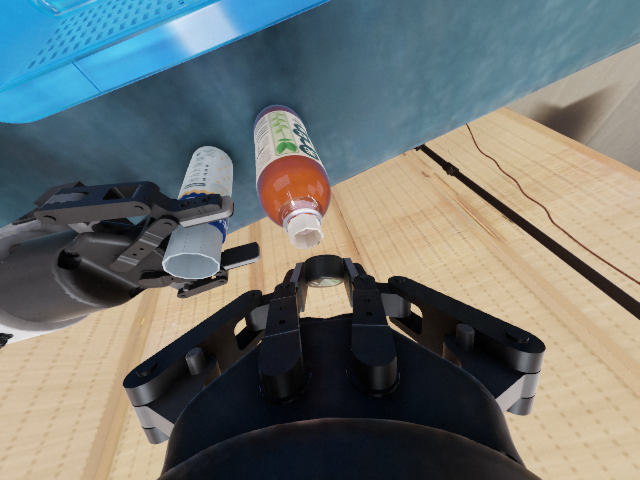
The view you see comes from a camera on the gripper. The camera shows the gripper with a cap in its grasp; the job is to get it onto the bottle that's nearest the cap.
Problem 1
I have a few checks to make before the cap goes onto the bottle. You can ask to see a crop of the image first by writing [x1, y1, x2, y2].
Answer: [270, 200, 370, 300]
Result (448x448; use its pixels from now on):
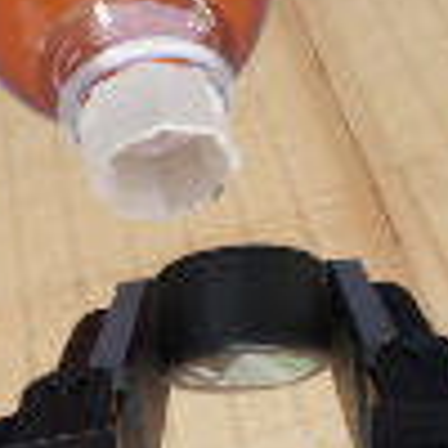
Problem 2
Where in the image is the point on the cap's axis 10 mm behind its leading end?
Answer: [243, 332]
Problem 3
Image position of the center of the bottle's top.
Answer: [167, 175]
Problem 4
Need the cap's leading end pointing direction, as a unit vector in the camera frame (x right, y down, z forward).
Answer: [-0.09, -0.88, 0.46]
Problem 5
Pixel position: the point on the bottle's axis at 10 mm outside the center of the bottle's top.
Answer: [179, 223]
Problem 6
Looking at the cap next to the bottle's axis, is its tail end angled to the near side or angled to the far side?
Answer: far side
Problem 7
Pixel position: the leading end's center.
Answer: [238, 277]
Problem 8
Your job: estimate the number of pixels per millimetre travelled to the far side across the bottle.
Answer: 3.7
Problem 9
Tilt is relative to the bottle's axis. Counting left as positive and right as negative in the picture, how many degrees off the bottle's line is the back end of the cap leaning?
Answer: 10°
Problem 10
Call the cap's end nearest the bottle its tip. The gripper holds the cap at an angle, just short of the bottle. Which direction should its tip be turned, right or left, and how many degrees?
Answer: Left, 10 degrees
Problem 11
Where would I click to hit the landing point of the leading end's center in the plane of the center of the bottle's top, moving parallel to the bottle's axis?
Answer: [223, 226]
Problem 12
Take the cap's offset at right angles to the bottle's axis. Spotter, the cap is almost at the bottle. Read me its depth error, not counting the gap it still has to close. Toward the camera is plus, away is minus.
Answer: -19 mm
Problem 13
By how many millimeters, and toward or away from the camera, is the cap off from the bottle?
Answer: 19 mm away from the camera.
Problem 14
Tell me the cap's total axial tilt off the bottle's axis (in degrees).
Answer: 14
